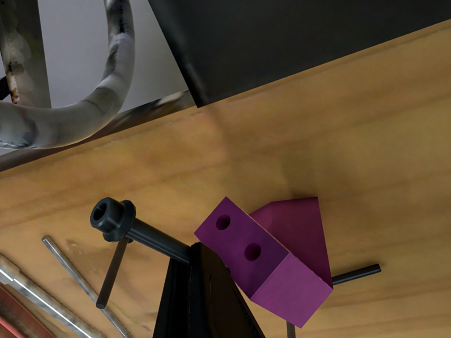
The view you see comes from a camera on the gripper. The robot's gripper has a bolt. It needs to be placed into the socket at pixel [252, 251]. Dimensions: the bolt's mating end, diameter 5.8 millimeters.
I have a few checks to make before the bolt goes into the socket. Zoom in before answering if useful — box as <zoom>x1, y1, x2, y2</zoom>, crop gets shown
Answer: <zoom>130, 208, 260, 338</zoom>
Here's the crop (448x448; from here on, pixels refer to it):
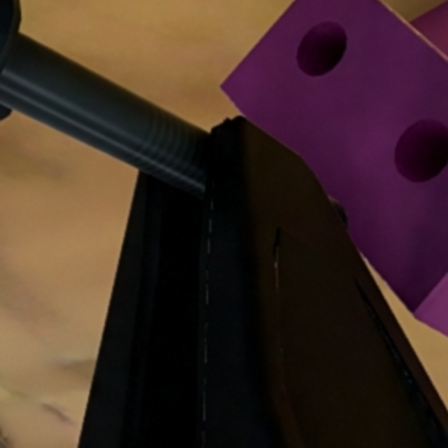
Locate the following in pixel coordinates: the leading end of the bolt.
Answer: [329, 228]
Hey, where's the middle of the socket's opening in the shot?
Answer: [423, 150]
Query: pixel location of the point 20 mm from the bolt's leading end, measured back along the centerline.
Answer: [205, 165]
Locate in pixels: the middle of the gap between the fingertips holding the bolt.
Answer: [279, 189]
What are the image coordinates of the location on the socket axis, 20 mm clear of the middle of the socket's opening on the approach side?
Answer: [327, 79]
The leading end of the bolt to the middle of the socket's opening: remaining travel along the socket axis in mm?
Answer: 10.6 mm
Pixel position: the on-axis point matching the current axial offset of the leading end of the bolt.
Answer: [374, 114]
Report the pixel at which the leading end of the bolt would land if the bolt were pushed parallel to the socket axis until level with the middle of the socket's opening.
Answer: [381, 259]
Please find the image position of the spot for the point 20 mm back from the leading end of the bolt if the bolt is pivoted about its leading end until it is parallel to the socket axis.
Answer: [214, 159]
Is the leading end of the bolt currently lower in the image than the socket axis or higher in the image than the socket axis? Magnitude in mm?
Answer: lower, 12.5 mm
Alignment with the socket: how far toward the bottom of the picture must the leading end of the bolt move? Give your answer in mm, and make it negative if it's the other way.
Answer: -12.5
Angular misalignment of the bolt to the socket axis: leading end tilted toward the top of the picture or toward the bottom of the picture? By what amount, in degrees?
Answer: up, 3°
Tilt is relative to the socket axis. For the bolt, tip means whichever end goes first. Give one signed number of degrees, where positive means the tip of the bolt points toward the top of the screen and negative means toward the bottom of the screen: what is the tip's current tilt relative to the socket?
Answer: 3
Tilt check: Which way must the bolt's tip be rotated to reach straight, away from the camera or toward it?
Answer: The tip must be rotated 2° away from the camera.
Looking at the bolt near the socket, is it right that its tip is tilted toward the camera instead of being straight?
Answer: Yes
